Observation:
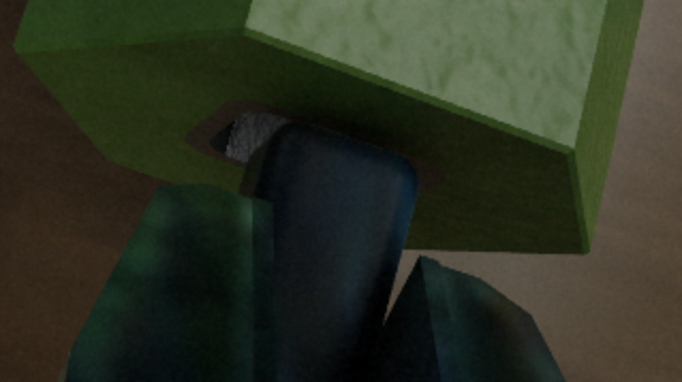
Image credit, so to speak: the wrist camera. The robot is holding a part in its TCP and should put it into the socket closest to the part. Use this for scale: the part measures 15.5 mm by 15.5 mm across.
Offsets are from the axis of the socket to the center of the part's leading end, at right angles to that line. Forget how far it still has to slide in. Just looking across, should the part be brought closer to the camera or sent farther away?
farther away

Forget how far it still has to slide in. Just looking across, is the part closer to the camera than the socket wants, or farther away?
closer

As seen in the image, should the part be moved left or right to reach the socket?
Left
